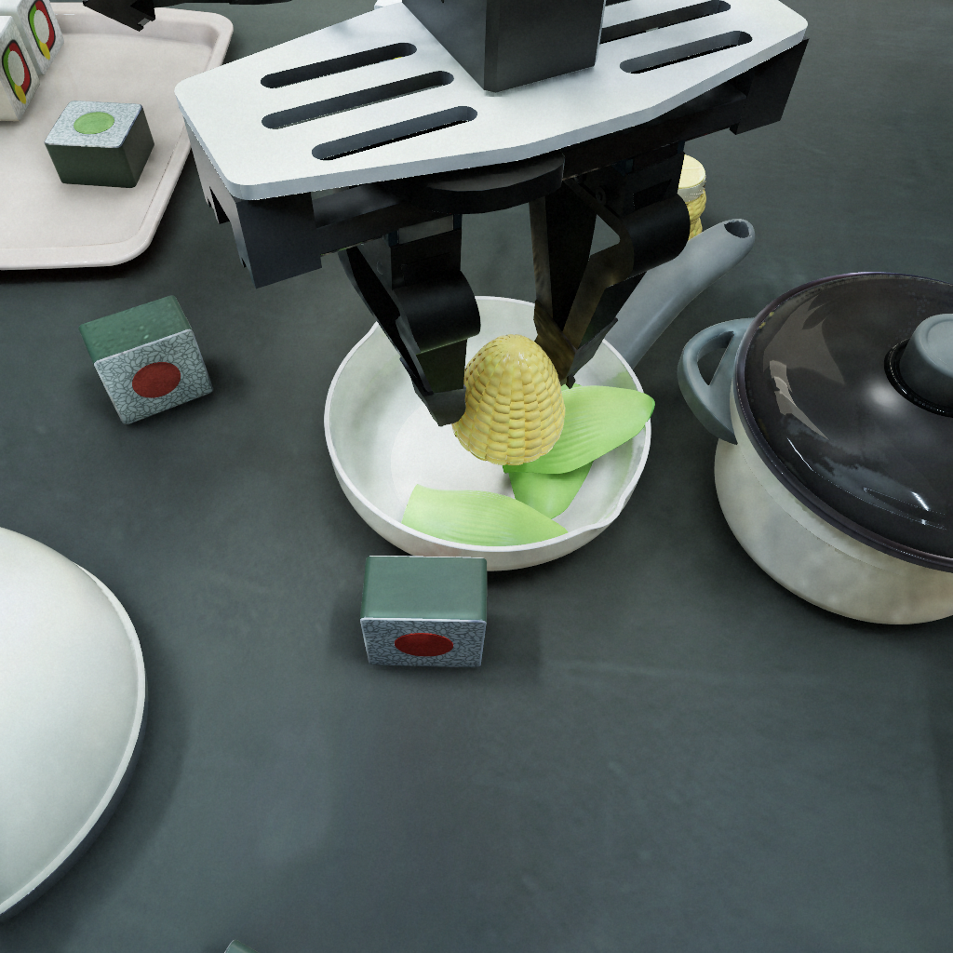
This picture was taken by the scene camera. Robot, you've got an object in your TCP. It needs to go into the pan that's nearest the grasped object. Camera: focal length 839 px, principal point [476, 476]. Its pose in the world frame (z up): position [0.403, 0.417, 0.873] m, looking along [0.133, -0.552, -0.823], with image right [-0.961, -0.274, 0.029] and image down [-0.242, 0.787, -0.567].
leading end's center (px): [506, 421]
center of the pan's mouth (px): [487, 411]
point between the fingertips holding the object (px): [499, 406]
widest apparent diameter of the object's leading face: 111 px
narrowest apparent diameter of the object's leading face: 87 px
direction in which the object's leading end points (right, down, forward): [-0.03, 0.57, 0.82]
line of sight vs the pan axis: 39 degrees
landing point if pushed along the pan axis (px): [505, 433]
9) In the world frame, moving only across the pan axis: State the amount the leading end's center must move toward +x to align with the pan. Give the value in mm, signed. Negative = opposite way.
8.8
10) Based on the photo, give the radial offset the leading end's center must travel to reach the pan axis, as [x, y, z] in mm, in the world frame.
[8.8, -7.4, 0.0]
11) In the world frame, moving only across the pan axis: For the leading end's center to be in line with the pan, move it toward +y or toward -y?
-y
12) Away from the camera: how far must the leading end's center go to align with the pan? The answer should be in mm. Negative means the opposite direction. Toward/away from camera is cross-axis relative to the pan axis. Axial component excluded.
9.1
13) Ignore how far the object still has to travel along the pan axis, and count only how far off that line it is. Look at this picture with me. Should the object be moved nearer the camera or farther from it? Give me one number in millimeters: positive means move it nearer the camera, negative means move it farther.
-9.1 mm
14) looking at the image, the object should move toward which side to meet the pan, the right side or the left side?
the left side
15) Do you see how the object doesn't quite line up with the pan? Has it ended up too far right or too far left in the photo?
It's ended up too far right.
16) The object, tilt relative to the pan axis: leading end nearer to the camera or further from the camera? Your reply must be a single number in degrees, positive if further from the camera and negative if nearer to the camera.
0
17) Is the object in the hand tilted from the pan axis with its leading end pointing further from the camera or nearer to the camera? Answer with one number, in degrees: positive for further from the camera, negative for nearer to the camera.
0
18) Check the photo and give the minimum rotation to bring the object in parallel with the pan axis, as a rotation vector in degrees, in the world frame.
[0, 0, 0]
